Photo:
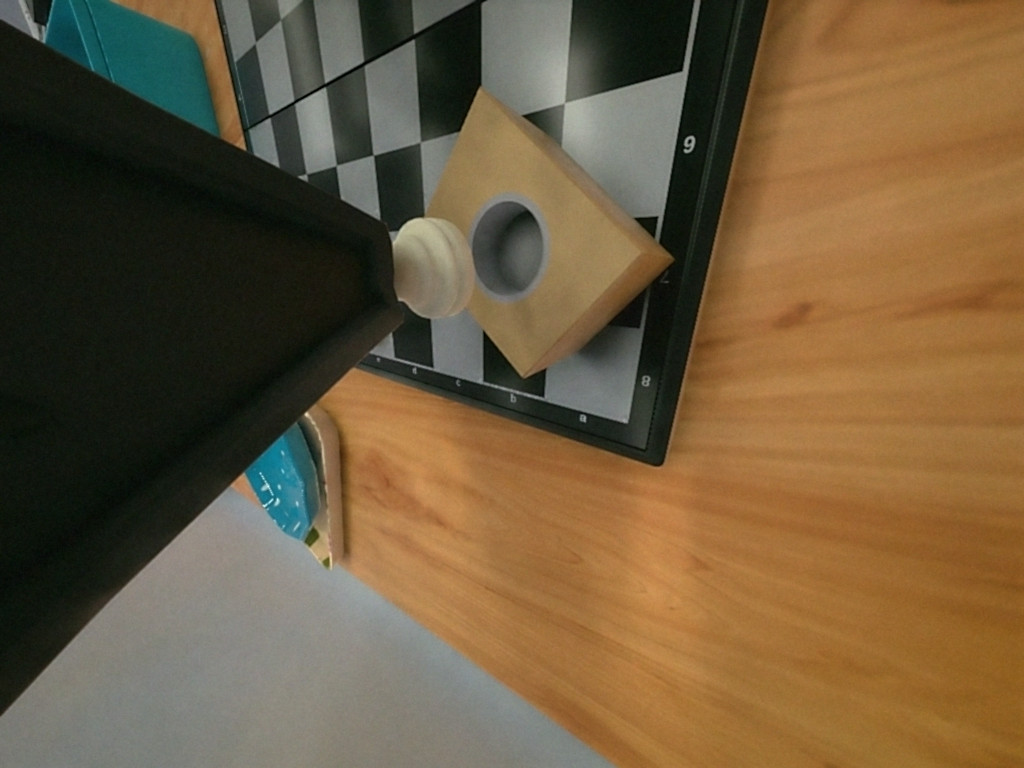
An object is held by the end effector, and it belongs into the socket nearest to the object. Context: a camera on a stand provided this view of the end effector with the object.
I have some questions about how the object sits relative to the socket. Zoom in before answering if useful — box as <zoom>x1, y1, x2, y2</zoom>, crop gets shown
<zoom>340, 110, 590, 360</zoom>
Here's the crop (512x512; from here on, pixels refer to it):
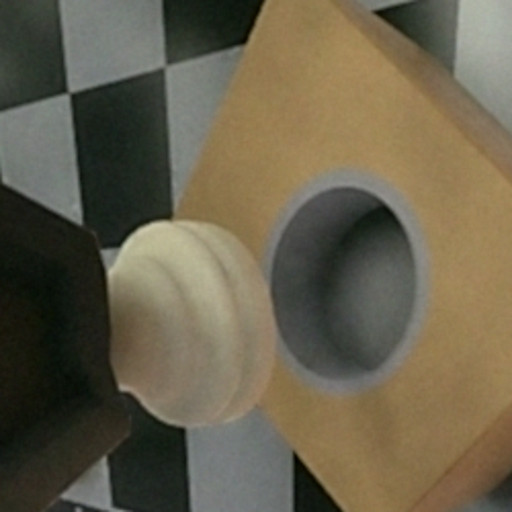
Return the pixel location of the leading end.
(210, 327)
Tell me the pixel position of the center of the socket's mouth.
(337, 288)
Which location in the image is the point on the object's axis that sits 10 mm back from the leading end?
(119, 332)
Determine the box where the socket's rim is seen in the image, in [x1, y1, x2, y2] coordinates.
[270, 186, 415, 380]
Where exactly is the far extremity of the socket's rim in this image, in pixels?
(270, 285)
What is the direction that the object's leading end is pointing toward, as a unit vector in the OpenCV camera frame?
[0.60, -0.31, 0.74]
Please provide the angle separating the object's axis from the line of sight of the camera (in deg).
49°
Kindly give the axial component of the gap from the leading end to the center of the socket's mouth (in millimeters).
21.5 mm
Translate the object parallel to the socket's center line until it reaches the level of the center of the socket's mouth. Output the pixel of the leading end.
(339, 329)
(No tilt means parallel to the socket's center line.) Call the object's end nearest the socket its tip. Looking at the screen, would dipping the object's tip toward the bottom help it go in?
Yes
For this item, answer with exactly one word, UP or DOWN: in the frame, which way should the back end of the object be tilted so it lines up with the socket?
UP
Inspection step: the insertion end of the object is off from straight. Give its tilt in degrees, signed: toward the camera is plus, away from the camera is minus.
3°
